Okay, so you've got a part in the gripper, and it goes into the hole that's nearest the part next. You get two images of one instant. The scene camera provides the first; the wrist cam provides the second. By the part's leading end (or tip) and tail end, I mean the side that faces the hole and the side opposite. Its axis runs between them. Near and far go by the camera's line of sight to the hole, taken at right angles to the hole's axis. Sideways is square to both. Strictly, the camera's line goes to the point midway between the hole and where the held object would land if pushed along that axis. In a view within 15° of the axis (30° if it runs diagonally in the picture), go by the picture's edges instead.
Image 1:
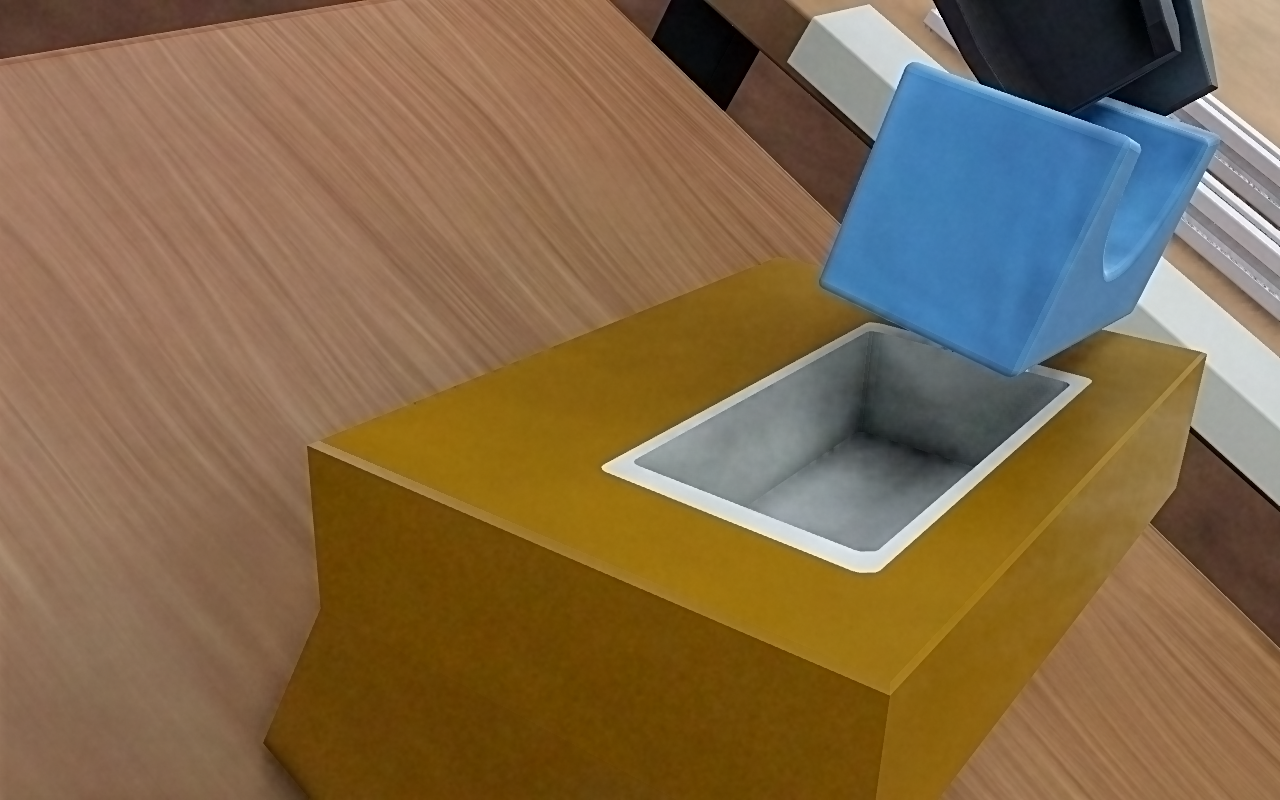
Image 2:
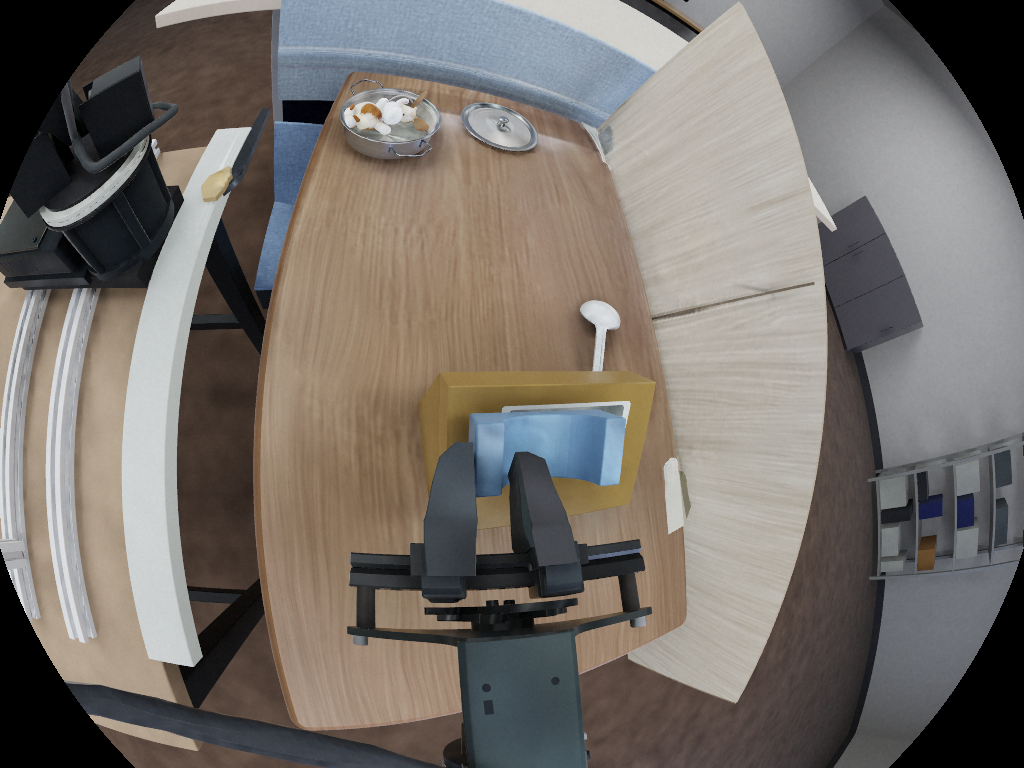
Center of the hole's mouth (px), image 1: [870, 419]
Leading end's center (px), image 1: [988, 303]
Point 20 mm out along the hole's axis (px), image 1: [887, 282]
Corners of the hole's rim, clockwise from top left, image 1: [624, 465], [869, 330], [1074, 381], [871, 555]
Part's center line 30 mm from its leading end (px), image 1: [1071, 104]
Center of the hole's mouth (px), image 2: [566, 438]
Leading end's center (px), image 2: [534, 441]
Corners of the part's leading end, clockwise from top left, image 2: [466, 413], [597, 408], [594, 466], [467, 475]
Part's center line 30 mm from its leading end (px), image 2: [555, 459]
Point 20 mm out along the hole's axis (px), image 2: [585, 455]
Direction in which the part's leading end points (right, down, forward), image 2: [-0.21, -0.09, 0.97]
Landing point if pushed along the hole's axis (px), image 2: [525, 431]
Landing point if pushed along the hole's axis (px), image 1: [976, 381]
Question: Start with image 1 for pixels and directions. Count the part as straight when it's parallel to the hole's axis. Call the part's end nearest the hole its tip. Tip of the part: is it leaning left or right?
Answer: Left.
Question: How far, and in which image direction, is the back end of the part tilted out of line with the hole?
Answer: 13° to the right
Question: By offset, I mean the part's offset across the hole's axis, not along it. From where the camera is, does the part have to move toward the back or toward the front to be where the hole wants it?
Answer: front
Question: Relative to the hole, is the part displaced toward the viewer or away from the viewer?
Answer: Away from the viewer
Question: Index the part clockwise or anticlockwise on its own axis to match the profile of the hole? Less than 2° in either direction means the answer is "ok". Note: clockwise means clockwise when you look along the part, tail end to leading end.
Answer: ok
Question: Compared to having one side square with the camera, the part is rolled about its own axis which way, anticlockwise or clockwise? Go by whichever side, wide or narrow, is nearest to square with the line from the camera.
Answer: Clockwise
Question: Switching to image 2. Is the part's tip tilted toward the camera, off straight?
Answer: No.
